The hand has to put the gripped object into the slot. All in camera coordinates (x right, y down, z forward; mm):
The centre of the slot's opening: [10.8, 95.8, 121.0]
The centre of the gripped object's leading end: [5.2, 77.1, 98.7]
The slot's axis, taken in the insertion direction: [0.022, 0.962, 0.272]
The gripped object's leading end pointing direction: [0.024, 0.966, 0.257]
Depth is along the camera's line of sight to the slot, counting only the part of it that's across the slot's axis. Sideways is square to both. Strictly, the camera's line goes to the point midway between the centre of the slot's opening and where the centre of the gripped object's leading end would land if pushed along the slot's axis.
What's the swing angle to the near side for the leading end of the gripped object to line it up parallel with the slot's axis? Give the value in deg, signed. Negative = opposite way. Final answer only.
-1

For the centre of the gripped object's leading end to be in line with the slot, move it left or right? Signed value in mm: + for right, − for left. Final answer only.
4.0

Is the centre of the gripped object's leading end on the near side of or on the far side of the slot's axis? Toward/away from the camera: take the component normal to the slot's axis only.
near side
